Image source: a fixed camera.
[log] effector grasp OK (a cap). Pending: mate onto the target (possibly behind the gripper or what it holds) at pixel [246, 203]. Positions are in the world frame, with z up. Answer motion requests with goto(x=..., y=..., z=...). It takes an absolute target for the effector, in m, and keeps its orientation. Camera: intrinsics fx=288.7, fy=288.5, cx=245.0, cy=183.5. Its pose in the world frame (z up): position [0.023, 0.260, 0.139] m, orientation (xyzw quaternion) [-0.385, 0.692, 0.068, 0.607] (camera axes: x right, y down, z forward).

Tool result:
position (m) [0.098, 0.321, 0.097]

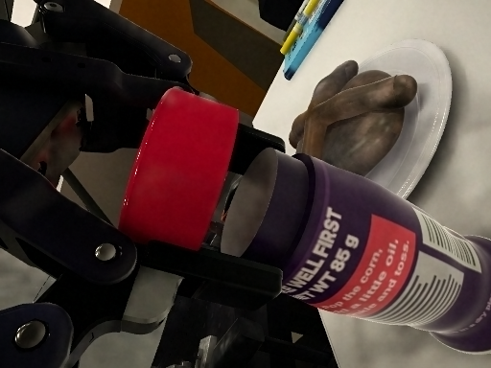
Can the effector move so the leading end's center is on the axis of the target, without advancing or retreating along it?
goto(x=0.100, y=0.324, z=0.097)
